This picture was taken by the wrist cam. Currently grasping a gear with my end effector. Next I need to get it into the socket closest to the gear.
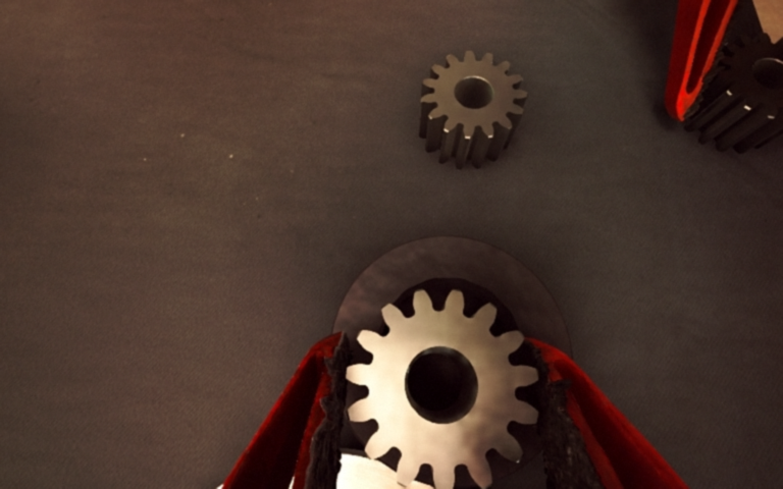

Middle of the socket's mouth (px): (449, 349)
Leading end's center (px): (434, 381)
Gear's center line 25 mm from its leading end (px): (441, 383)
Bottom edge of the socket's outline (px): (453, 430)
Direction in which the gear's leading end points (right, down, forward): [0.05, 0.32, 0.95]
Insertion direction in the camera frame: [0.03, 0.31, 0.95]
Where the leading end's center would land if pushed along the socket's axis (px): (433, 380)

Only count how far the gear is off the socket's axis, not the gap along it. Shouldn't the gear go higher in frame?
Yes

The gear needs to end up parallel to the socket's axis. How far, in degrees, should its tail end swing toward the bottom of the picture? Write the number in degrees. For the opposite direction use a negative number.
1
